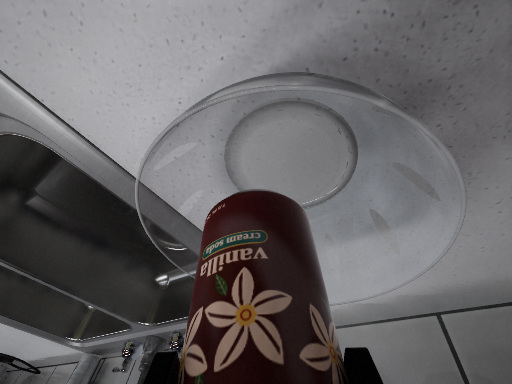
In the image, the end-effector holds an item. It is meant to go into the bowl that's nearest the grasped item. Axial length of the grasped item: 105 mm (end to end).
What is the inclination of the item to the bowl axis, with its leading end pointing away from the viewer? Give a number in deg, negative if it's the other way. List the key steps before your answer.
If it were straight, the item would be seen about 48° from end-on
It's seen about 48° from end-on
Its tail end leans 48 - 48 = 0°
So: 0
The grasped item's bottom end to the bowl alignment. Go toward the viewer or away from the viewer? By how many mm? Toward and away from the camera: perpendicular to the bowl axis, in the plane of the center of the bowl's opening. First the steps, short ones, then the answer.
Leading end at (256, 218), bowl at (286, 240)
Gap along the axis ≈ 6.6 mm
Pushed straight in, it lands at (258, 209)
Its miss has a component of 27.4 px toward the viewer
Scale that way ≈ 1.04 px/mm
Offset = 27.4 / 1.04 = 26.3 mm
So: away, 26.3 mm
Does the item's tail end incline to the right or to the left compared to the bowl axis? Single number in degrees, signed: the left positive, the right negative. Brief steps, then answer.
Leading end at (256, 218)
50 mm back along its center line: (259, 306)
If it were straight, that would be at (243, 305)
The difference has a component of 15.8 px to the right
At about 2.35 px/mm, that's 15.8 / 2.35 = 6.7 mm
Its tail end leans asin(6.7 / 50) = 8° that way, so its leading end points to the left
So: -8
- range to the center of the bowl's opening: 16.7 cm
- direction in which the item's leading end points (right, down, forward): [-0.02, -0.67, 0.74]
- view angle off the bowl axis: 53°
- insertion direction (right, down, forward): [0.12, -0.66, 0.74]
